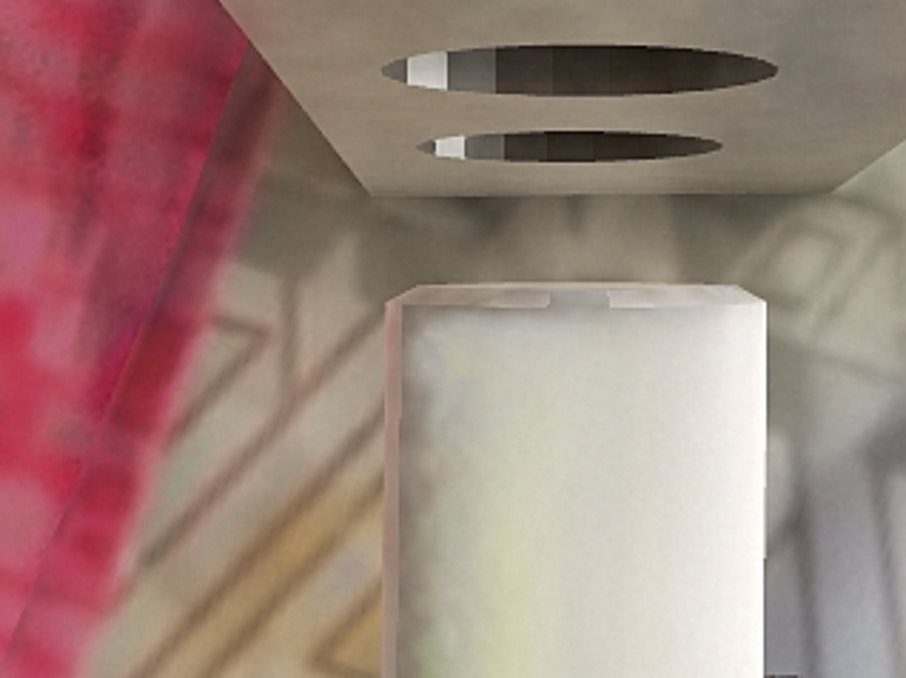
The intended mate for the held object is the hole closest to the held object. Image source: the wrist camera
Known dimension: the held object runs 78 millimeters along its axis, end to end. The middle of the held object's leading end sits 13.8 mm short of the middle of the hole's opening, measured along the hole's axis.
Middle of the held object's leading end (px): (578, 282)
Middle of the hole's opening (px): (581, 72)
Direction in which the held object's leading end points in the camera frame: [0.01, -1.00, 0.02]
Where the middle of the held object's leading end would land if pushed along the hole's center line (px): (576, 81)
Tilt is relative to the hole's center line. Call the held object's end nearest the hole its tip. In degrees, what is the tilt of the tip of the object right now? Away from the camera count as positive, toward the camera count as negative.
-10°
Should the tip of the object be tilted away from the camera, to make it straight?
Yes
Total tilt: 10°
